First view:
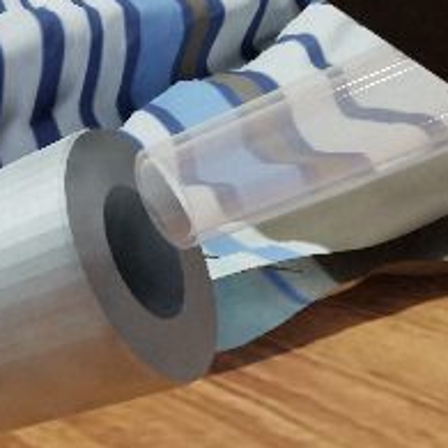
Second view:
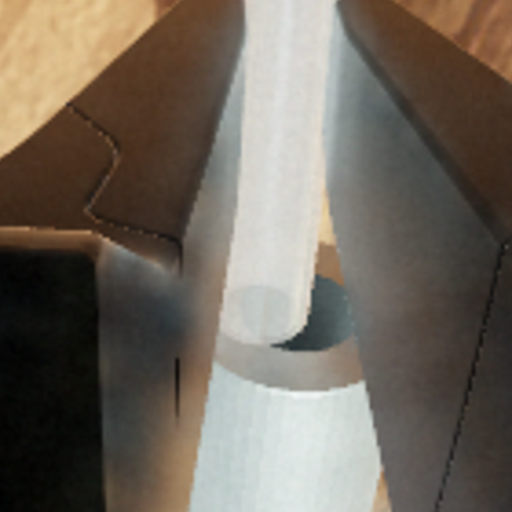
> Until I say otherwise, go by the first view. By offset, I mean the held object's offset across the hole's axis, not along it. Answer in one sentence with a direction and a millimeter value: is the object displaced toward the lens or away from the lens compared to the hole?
It is displaced 3.8 mm away from the lens.

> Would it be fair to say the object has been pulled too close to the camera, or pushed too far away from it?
pushed

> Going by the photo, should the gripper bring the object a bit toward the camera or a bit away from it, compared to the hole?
A bit toward the camera, 3.8 mm.

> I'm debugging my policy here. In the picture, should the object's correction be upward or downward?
Downward
